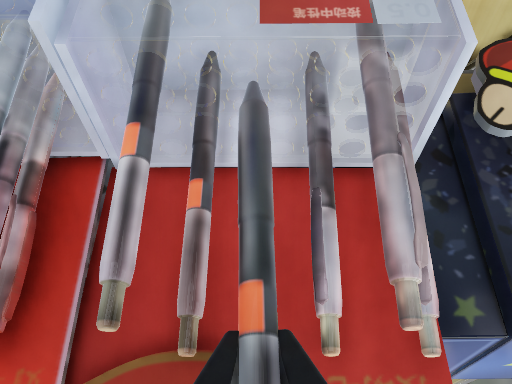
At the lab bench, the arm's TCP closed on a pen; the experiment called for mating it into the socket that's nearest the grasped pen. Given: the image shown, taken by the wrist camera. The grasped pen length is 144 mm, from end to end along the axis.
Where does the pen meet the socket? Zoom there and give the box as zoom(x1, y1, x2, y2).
zoom(180, 0, 350, 170)
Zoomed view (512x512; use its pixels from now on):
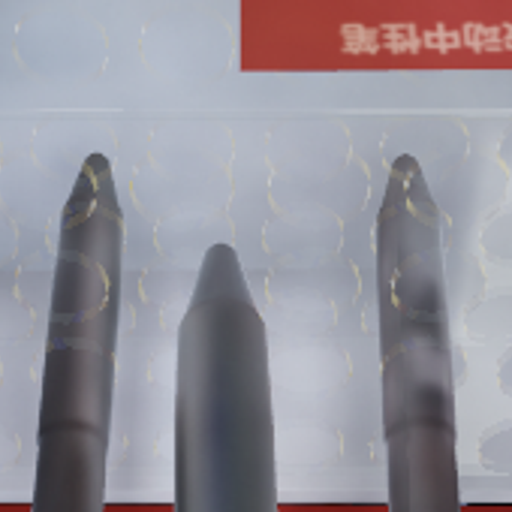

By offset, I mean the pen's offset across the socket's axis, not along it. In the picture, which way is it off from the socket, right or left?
right

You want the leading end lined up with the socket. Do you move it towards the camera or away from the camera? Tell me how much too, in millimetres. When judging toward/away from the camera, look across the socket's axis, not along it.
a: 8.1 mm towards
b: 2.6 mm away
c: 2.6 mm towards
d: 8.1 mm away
b

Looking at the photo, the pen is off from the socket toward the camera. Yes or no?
Yes

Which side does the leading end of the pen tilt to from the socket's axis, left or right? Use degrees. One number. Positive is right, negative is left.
-1

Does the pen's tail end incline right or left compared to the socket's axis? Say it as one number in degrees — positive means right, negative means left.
1
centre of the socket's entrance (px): (182, 192)
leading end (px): (220, 249)
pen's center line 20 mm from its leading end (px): (222, 376)
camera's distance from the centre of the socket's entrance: 17.4 cm
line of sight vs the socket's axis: 41°
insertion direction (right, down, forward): [0.00, -0.84, 0.54]

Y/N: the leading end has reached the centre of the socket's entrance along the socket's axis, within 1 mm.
no
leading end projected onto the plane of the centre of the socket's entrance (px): (221, 177)
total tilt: 1°
